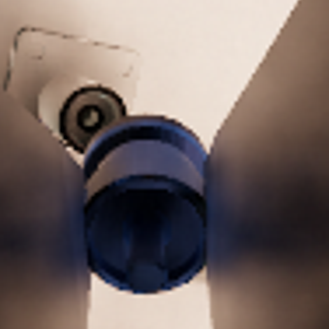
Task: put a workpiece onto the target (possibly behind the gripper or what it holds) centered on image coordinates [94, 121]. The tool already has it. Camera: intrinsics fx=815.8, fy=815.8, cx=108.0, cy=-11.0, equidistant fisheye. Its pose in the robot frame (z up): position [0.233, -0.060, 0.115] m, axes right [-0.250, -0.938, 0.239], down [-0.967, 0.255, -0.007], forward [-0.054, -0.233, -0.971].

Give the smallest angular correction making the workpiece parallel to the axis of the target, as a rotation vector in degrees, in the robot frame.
[19, 8, 0]

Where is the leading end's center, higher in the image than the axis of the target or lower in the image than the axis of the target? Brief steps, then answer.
Leading end at (145, 172), target at (94, 121)
Gap along the axis ≈ 5.2 mm
Pushed straight on, it lands at (133, 163)
Its miss has a component of 44.1 px down in the image
Scale that way ≈ 8.32 px/mm
Offset = 44.1 / 8.32 = 5.3 mm
Final answer: Lower

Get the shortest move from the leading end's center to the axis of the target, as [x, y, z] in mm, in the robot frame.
[6.3, 3.2, 0.0]

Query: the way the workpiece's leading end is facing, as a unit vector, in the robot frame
[0.14, -0.32, -0.94]

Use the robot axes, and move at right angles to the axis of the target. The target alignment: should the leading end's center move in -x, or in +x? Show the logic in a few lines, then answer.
Move right ≈ -4.7 mm, along [-0.26, -0.97, 0.00]
Move down in the image ≈ -5.3 mm, along [-0.97, 0.26, 0.00]
x: -4.7 × -0.26 + -5.3 × -0.97 = 6.4 mm
Final answer: +x

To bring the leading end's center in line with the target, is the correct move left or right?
Left

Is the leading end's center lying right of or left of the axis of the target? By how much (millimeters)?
Right, 4.7 mm

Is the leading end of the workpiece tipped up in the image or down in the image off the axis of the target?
Up

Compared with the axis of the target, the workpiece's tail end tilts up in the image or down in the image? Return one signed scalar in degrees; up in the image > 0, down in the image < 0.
-12

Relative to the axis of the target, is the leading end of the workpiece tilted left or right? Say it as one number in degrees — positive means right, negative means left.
16

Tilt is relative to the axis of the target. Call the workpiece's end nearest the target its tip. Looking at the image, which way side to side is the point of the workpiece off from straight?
Right

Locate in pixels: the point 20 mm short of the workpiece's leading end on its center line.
(146, 264)

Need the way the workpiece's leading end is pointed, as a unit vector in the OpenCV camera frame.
[0.04, -0.21, 0.98]

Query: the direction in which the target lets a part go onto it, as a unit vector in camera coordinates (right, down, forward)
[-0.24, 0.01, 0.97]

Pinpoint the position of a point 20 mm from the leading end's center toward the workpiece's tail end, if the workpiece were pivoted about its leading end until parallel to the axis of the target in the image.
(208, 217)

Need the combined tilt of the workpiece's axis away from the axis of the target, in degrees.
20°
